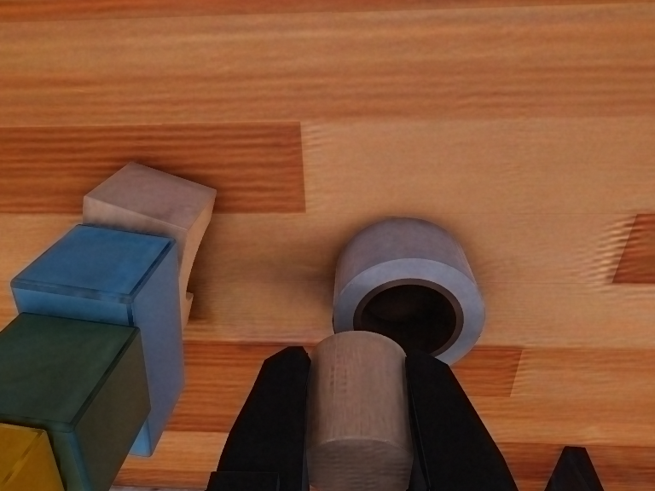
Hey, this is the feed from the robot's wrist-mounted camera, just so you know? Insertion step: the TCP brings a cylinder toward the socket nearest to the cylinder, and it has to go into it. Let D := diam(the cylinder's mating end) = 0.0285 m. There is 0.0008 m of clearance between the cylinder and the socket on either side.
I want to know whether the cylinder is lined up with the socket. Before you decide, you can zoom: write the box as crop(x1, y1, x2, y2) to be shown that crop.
crop(180, 141, 530, 491)
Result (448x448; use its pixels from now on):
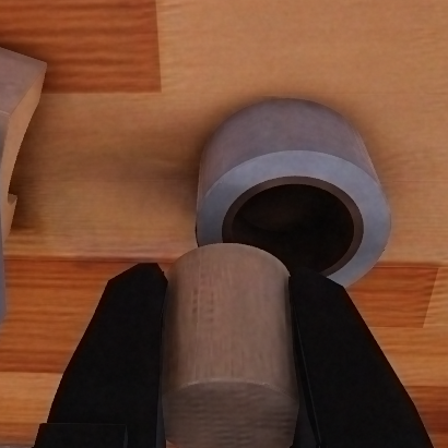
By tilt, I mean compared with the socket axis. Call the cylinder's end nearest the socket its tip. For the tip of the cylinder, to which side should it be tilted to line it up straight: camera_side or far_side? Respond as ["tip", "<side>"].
["tip", "far_side"]
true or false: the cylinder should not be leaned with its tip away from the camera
false
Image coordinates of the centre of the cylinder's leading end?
(227, 284)
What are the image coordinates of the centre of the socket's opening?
(291, 233)
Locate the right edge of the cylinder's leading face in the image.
(291, 281)
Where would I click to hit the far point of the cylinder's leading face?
(232, 323)
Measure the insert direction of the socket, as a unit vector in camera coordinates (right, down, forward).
[0.06, -0.51, 0.86]
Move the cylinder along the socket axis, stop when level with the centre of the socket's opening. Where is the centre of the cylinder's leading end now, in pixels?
(227, 233)
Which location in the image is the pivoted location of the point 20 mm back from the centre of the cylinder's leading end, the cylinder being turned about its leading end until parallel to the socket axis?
(227, 361)
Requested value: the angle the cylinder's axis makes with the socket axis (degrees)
5
